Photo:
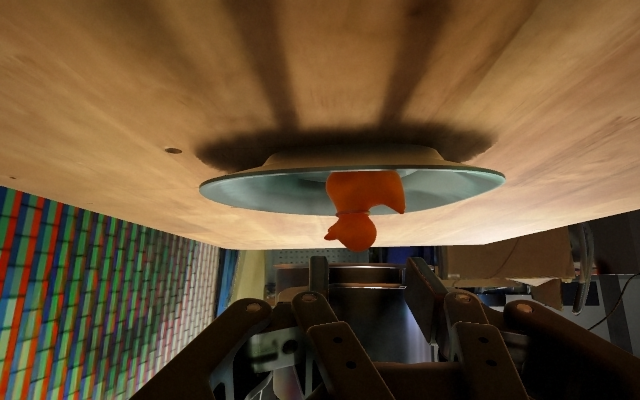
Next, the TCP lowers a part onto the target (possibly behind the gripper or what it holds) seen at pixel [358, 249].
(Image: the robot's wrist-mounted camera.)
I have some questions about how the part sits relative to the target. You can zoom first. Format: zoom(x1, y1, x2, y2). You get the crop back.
zoom(230, 130, 500, 400)
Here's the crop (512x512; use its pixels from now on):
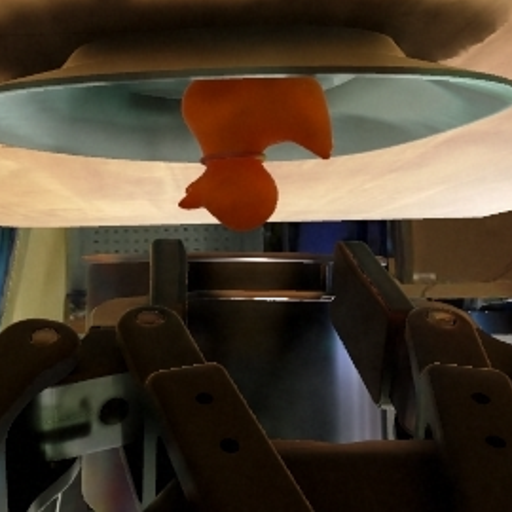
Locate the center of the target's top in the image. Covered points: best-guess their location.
[243, 227]
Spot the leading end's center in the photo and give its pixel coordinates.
[230, 258]
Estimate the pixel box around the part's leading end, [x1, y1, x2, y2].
[79, 250, 386, 263]
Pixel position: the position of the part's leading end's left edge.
[82, 258]
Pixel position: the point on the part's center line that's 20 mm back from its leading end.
[231, 322]
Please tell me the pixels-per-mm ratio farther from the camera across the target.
0.2
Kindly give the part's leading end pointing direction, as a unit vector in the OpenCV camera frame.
[0.00, -0.98, 0.22]
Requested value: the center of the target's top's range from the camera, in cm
22.1 cm
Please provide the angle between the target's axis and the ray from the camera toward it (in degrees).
86
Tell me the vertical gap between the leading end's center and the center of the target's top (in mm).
9.6
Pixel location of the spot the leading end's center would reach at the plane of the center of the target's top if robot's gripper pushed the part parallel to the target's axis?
[229, 228]
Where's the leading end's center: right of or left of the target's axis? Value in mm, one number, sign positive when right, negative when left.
-4.4
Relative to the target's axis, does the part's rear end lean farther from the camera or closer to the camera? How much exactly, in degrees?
0 degrees
